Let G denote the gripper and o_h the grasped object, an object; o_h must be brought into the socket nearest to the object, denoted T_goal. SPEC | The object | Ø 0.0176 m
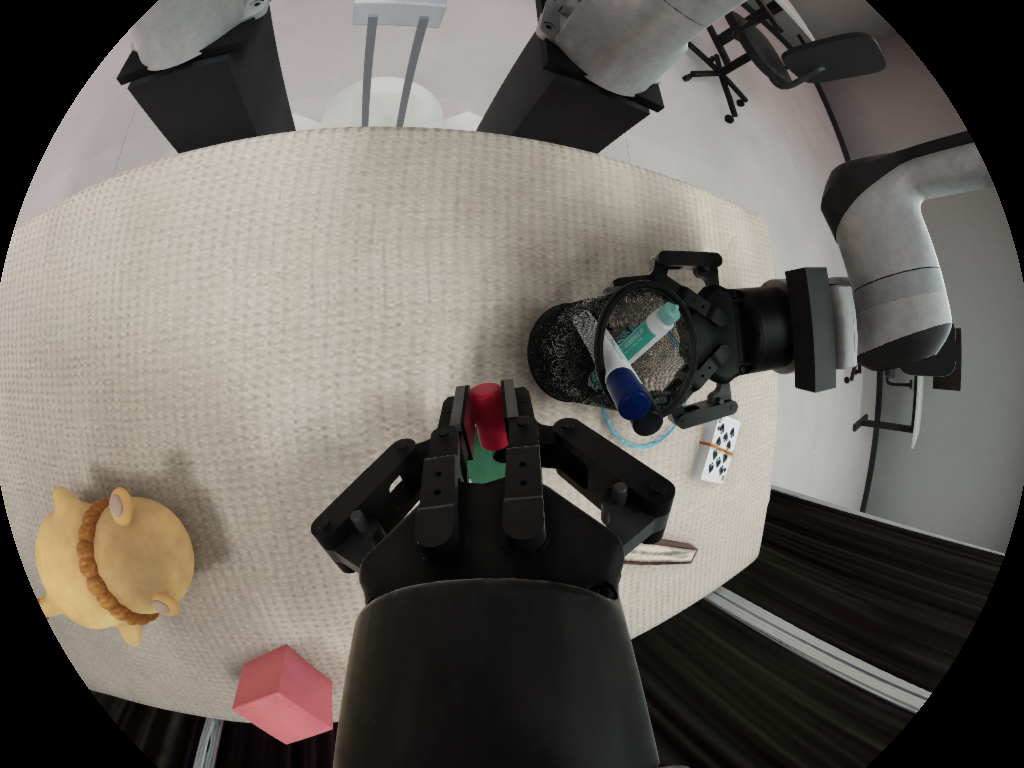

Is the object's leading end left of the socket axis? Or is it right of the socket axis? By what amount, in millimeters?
left, 4 mm
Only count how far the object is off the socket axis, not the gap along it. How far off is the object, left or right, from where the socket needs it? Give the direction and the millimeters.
4 mm left
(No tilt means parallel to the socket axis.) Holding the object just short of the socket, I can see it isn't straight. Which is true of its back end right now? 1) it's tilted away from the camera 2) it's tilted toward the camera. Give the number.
1
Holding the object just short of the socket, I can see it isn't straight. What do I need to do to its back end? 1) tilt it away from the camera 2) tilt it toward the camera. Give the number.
2
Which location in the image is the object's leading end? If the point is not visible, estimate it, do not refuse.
(495, 442)
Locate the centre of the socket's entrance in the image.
(504, 448)
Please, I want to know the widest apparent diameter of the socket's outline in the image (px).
31 px
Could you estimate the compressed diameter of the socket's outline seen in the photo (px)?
29 px
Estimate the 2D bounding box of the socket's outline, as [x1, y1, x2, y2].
[489, 434, 519, 463]
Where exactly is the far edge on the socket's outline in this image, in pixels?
(500, 434)
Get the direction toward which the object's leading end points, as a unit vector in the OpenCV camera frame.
[0.14, 0.89, 0.43]
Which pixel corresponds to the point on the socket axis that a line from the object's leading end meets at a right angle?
(502, 440)
